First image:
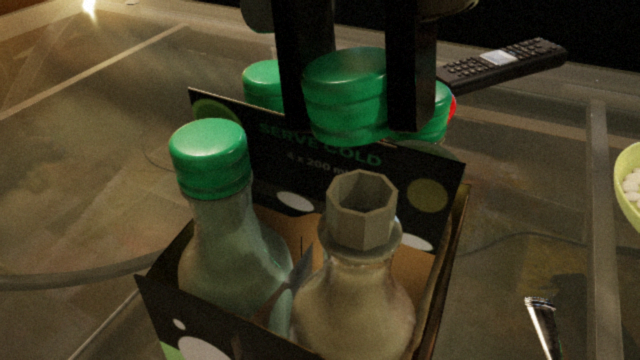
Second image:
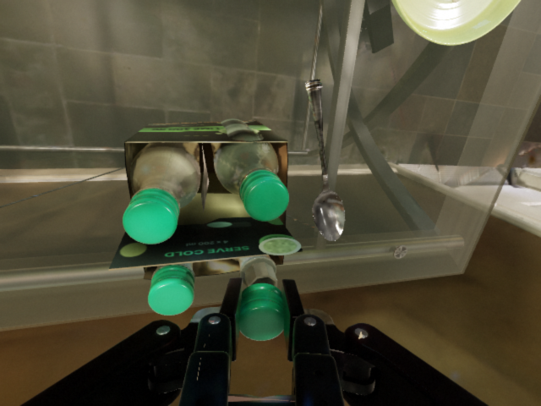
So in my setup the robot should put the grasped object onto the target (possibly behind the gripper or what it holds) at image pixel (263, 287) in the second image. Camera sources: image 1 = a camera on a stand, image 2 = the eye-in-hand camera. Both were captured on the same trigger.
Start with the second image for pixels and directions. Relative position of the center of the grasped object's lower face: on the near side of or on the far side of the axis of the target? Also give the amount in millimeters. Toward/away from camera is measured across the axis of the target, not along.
near side, 8.3 mm
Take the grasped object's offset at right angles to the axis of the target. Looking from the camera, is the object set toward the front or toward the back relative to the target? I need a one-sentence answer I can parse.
It is set toward the front.
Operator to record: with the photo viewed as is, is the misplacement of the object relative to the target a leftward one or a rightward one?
Leftward
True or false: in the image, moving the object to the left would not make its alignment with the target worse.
False
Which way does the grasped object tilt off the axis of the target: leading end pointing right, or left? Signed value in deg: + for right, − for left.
12
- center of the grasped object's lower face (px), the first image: (357, 123)
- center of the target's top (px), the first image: (361, 191)
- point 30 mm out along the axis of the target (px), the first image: (367, 96)
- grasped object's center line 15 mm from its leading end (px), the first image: (348, 71)
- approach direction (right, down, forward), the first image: [0.01, 0.77, 0.64]
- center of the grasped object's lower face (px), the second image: (261, 299)
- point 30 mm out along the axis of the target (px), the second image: (274, 326)
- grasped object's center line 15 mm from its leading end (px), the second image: (261, 321)
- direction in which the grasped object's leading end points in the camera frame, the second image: [-0.03, -0.42, 0.91]
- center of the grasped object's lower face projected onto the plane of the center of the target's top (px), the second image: (255, 279)
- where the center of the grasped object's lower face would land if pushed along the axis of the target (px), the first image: (355, 172)
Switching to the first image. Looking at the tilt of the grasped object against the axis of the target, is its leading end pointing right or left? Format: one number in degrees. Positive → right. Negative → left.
12
